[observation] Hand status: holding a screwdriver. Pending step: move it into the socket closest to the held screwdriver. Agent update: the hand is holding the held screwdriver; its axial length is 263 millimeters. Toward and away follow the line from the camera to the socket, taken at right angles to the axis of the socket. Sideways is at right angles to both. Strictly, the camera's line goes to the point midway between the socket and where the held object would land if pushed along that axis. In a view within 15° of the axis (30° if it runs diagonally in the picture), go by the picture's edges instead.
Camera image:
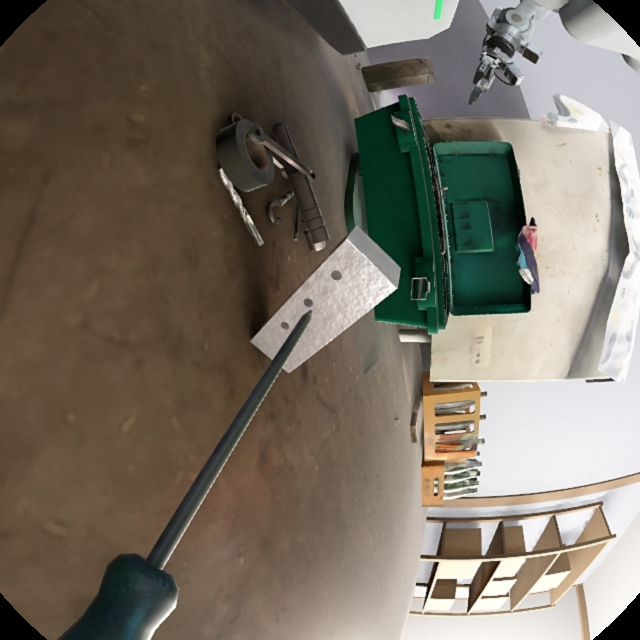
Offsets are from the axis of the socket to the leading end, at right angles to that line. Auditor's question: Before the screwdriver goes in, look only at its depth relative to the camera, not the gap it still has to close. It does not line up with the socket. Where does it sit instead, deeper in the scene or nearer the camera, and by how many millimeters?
Nearer the camera, 3.9 mm
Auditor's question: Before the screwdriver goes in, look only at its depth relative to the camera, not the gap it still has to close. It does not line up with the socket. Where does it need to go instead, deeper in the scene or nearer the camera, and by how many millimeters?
Deeper in the scene, 3.9 mm
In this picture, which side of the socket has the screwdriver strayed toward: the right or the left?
It has strayed toward the right.
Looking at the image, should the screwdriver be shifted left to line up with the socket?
Yes
